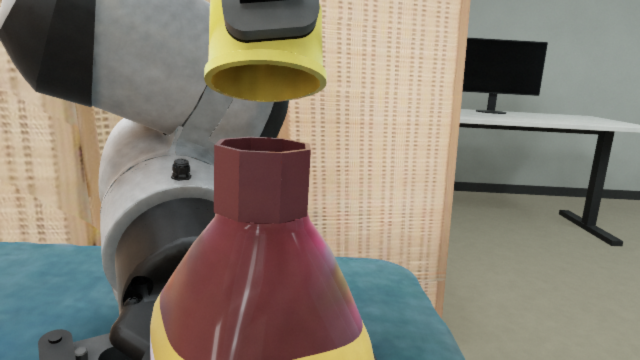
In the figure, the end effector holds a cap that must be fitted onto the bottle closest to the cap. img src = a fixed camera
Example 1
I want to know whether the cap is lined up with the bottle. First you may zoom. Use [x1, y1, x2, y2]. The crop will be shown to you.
[200, 10, 380, 190]
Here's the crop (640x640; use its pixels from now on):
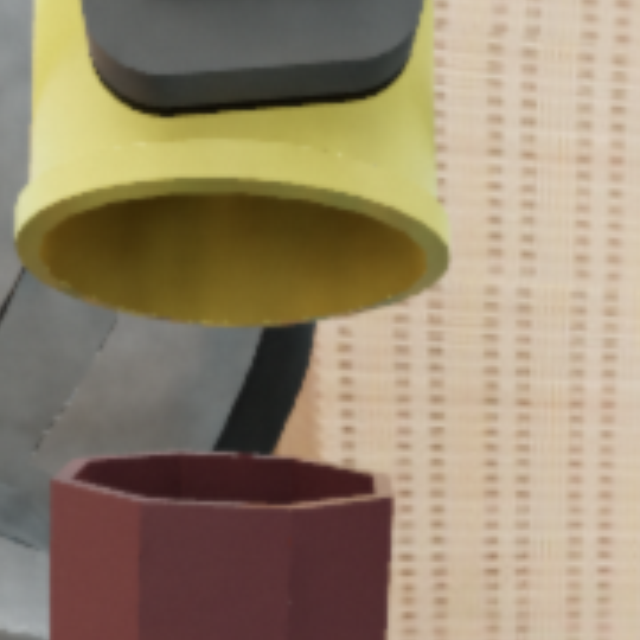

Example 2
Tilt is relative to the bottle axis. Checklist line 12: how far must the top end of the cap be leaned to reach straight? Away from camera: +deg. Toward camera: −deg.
-21°
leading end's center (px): (235, 268)
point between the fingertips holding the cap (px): (245, 112)
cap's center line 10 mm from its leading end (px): (236, 142)
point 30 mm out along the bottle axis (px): (239, 77)
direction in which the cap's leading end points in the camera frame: [0.01, 0.99, -0.12]
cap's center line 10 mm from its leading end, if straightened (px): (238, 132)
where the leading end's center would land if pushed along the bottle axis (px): (229, 477)
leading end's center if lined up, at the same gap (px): (234, 268)
